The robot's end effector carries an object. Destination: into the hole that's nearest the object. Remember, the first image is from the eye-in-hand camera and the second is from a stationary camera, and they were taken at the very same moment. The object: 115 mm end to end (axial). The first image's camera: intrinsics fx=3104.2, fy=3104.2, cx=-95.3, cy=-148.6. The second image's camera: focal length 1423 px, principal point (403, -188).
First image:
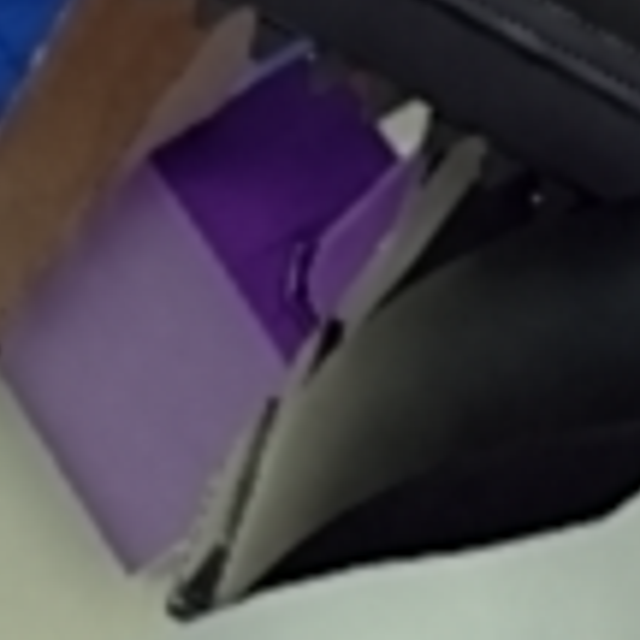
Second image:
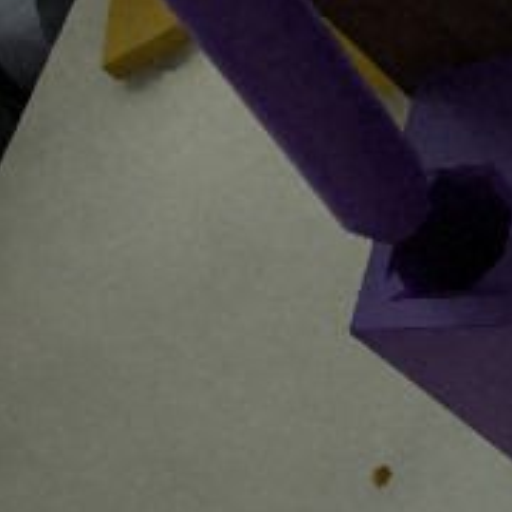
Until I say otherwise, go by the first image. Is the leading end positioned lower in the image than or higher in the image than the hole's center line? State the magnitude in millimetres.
2.2 mm lower
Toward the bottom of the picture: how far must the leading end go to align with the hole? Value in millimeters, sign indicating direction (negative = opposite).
-2.2
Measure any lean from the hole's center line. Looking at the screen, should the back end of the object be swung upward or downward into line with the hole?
downward
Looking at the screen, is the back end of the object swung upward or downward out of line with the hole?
upward
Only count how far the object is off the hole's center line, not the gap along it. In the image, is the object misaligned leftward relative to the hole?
Yes
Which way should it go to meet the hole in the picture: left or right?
Right
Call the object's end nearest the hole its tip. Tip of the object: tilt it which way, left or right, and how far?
6° to the right
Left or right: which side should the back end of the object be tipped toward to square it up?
Left
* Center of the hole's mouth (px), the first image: (361, 284)
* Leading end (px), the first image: (347, 296)
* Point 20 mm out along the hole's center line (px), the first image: (425, 230)
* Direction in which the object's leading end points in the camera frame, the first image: [-0.23, 0.46, 0.86]
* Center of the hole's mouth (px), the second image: (453, 229)
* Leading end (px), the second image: (396, 212)
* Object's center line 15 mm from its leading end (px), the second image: (328, 120)
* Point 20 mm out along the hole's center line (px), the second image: (331, 119)
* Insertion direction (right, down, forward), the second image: [0.56, 0.64, 0.52]
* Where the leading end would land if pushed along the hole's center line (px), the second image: (424, 236)
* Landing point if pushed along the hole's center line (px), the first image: (333, 308)
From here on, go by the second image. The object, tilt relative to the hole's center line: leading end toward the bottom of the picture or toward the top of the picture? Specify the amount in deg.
8° down
